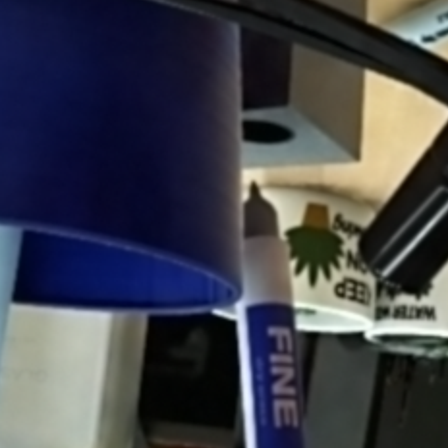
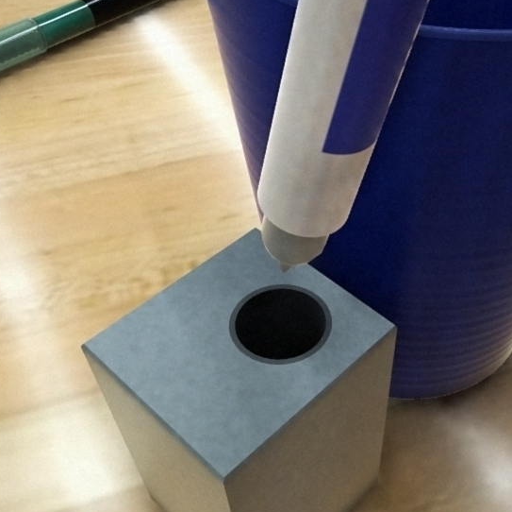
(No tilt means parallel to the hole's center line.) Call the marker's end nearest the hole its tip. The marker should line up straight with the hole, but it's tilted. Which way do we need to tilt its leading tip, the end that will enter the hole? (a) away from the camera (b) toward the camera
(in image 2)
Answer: b

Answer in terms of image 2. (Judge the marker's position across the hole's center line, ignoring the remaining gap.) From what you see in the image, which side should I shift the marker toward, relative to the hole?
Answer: The left

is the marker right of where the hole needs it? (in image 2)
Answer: yes

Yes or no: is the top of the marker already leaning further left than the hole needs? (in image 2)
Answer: no

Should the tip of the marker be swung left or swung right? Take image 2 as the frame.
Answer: It should be swung right.

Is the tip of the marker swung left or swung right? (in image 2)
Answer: It's swung left.
